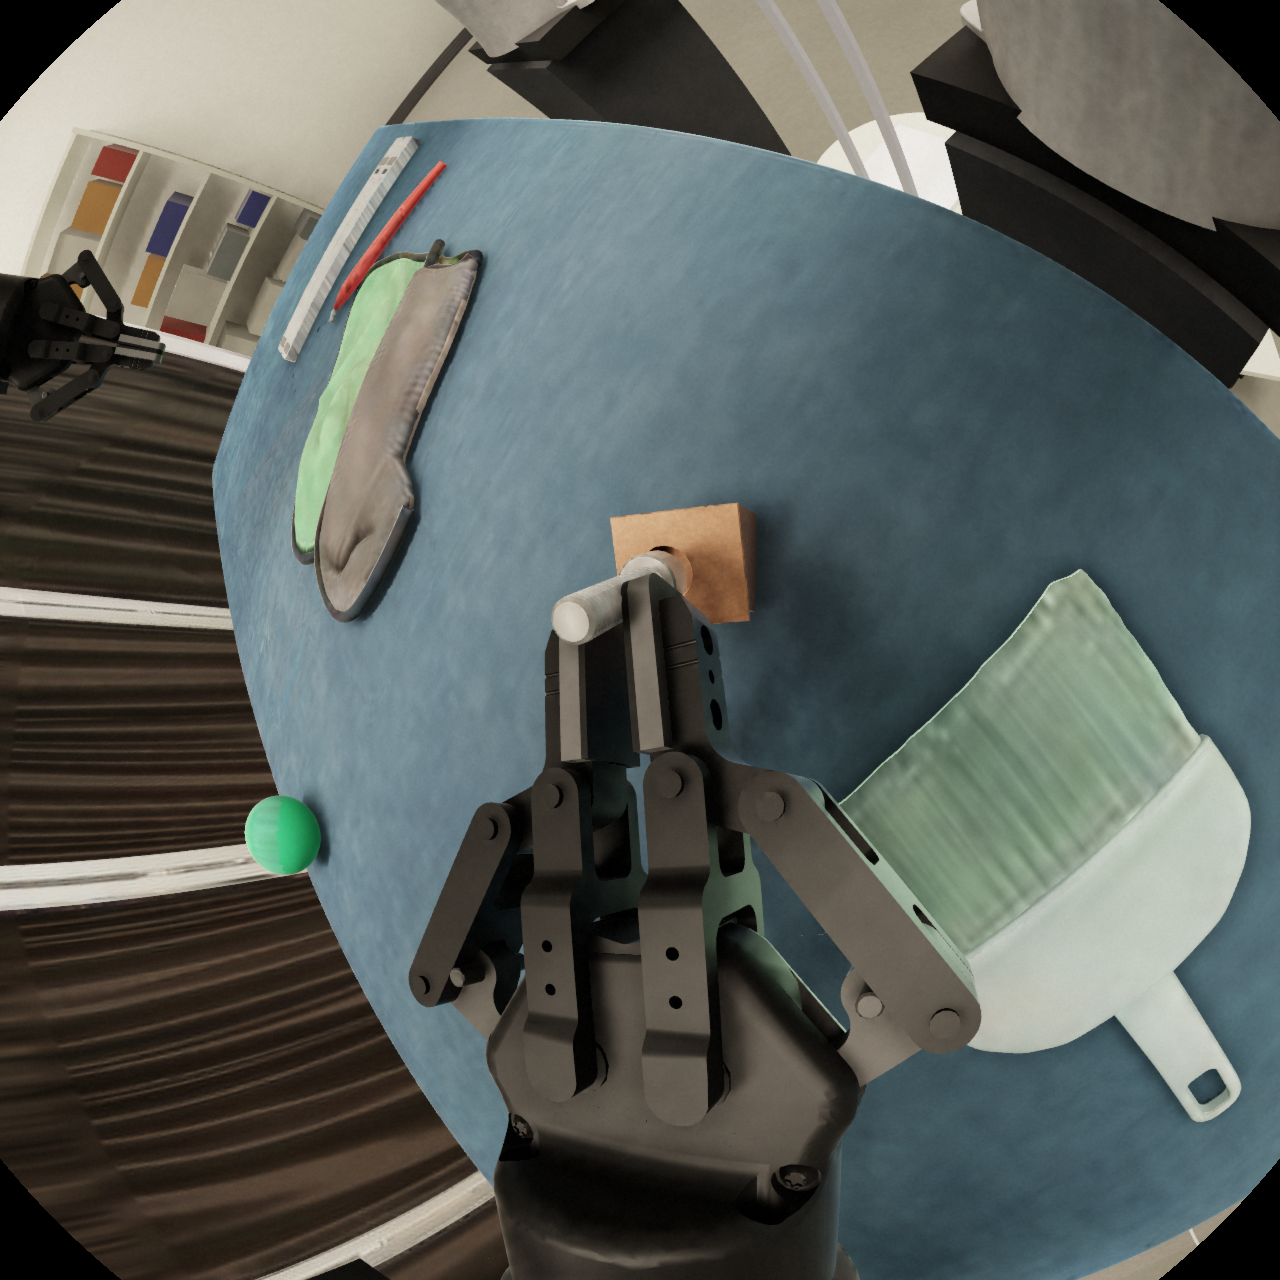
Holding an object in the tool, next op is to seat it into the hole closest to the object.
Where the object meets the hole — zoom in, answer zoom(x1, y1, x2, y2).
zoom(530, 480, 710, 660)
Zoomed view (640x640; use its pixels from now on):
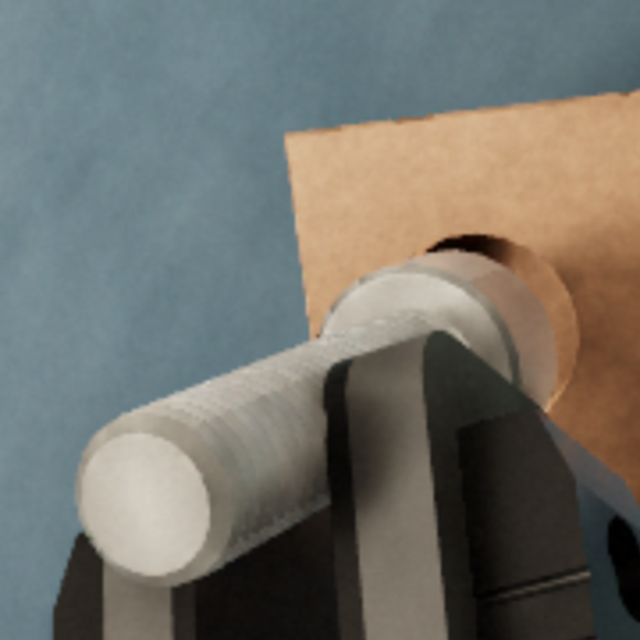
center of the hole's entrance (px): (475, 336)
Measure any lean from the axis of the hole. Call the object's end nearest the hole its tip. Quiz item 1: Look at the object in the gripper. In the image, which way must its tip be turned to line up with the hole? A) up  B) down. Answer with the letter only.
B
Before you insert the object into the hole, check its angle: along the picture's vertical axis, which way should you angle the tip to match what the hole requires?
Down
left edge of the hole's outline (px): (373, 334)
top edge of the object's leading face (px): (459, 248)
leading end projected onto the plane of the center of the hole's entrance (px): (481, 332)
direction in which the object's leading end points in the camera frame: [0.37, -0.26, 0.89]
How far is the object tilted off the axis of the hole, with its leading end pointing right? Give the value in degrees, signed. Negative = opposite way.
12.8
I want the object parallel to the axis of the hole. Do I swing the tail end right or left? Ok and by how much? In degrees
right, 12.8°
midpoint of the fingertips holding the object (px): (349, 527)
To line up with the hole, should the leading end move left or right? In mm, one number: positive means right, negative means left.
-0.5
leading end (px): (460, 353)
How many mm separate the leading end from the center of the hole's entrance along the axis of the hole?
Hard to tell when looking along the axis: roughly 3 to 21 mm. A side view would help.
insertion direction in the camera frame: [0.16, -0.22, 0.96]
